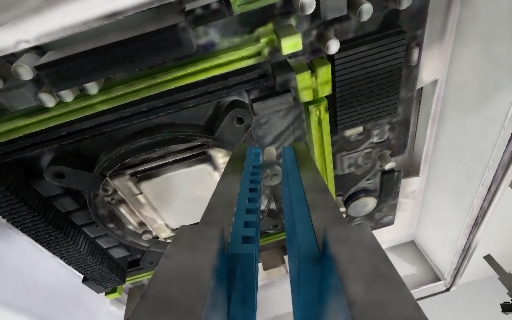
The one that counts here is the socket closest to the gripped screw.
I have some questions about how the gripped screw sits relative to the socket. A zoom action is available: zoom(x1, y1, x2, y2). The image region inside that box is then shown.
zoom(190, 70, 320, 200)
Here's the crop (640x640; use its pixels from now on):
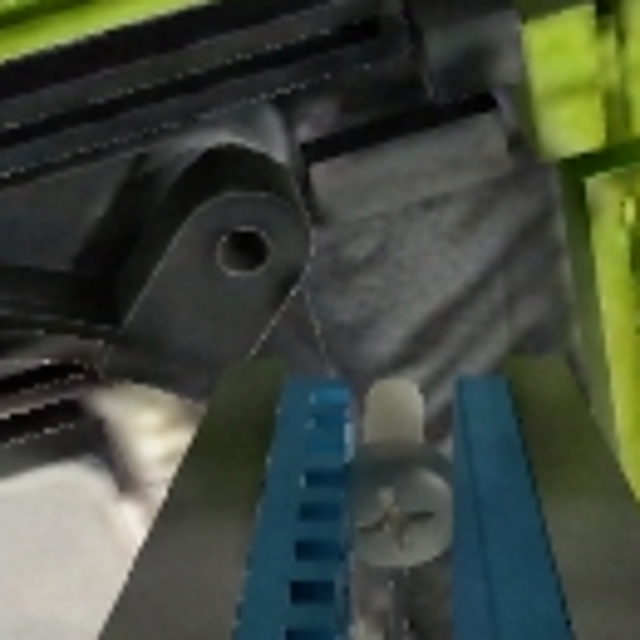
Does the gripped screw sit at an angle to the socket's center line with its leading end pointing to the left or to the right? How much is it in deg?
Right, 9 degrees
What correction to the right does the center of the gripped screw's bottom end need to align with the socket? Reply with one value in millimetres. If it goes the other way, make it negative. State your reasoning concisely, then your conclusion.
Leading end at [394, 399], socket at [244, 252]
Gap along the axis ≈ 24.2 mm
Pushed straight in, it lands at [333, 218]
Its miss has a component of 95.2 px to the right
Scale that way ≈ 12.02 px/mm
Offset = 95.2 / 12.02 = 7.9 mm
So: -7.9
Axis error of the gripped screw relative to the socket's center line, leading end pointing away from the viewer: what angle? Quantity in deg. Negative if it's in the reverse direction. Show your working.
If it were straight, the gripped screw would be seen about 41° from end-on
It's seen about 29° from end-on
Its rear end leans 41 - 29 = 12° toward the viewer, so its leading end points away from the viewer
So: 12
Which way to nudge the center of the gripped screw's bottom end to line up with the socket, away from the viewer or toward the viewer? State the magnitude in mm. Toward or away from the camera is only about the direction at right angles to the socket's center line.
Away, 0.8 mm
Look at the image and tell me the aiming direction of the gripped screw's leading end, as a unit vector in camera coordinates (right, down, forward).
[0.04, -0.51, 0.86]
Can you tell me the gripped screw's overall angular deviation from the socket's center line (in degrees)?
16 degrees
